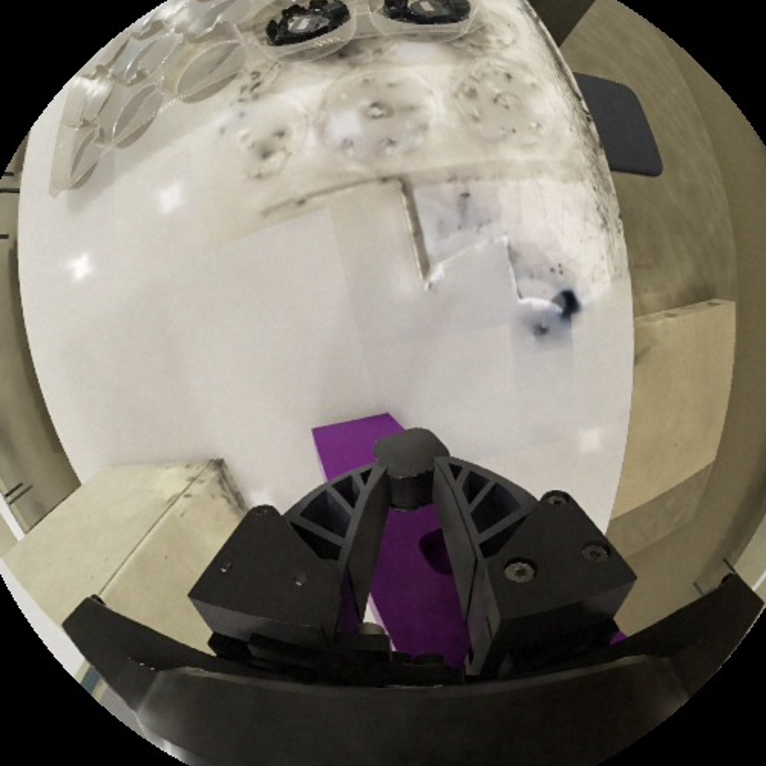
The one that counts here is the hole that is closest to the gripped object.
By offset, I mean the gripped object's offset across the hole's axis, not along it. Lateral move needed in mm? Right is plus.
18.4 mm
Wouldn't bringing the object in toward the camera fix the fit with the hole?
Yes
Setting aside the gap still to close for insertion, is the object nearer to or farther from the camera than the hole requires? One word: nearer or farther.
farther
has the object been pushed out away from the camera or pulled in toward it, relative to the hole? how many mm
pushed out away from the camera, 12.5 mm
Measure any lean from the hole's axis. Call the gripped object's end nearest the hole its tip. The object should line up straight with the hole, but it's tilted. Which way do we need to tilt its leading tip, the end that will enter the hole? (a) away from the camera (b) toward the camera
b
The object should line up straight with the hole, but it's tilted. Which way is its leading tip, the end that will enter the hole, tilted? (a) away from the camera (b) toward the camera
a
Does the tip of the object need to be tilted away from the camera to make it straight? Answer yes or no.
no
